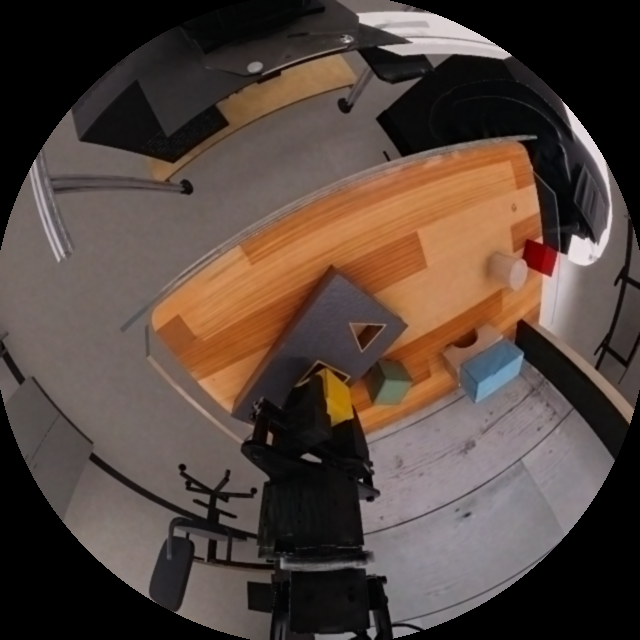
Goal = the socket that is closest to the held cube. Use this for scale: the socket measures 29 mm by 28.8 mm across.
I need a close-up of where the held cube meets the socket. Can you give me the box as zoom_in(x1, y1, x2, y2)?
zoom_in(280, 310, 380, 410)
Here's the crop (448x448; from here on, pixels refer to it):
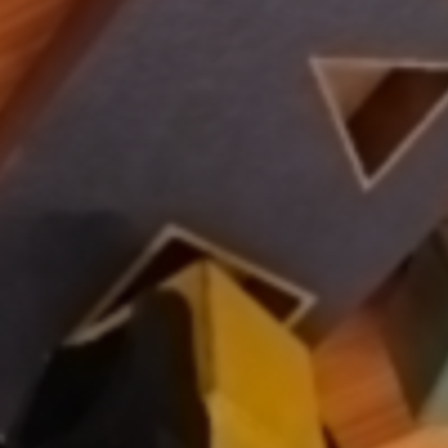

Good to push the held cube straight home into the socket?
Not yet. Tilt the held cube's back end 5 degrees right, pivoting on its leading end. Roll it 14 degrees counterclockwise, as seen from its back end. Shift the held cube 3.2 mm to the far side. Then guide it straight in.
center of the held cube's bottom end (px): (192,343)
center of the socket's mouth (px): (190,323)
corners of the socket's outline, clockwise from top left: (171,234), (305,300), (206,399), (75,343)
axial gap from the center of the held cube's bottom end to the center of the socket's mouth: 8.2 mm
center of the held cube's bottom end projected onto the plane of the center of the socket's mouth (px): (186,310)
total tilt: 5 degrees
